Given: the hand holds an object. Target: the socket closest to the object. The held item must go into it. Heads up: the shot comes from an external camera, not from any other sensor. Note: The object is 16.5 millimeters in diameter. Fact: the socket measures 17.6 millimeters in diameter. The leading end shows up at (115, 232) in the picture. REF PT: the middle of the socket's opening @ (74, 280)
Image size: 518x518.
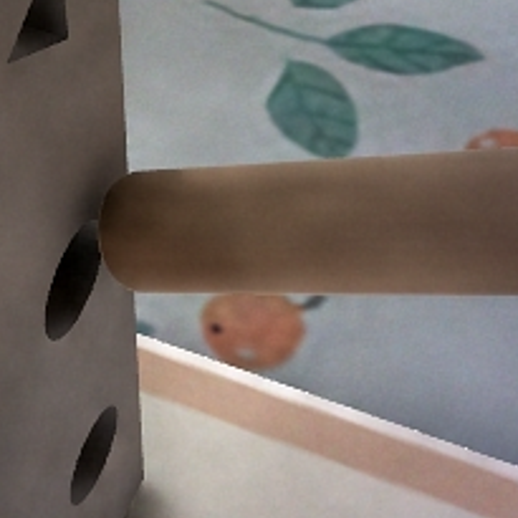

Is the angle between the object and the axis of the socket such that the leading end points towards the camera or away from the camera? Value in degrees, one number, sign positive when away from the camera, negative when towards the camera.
18

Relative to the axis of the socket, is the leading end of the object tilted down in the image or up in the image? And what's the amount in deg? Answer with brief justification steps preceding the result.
Leading end at (115, 232)
30 mm back along its center line: (318, 226)
If it were straight, that would be at (325, 307)
The difference has a component of 70.3 px up in the image
At about 7.93 px/mm, that's 70.3 / 7.93 = 8.9 mm
Its rear end leans asin(8.9 / 30) = 17° that way, so its leading end points down in the image
So: down, 17 degrees

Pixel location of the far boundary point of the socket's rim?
(93, 285)

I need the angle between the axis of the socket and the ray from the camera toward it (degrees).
72 degrees

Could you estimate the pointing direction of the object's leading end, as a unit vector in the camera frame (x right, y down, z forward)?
[-0.79, 0.06, 0.61]

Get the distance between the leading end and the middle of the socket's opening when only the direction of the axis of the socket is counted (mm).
2.7 mm

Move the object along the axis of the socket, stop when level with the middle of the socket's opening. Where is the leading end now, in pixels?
(97, 226)

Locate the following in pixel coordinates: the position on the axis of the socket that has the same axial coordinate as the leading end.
(92, 287)
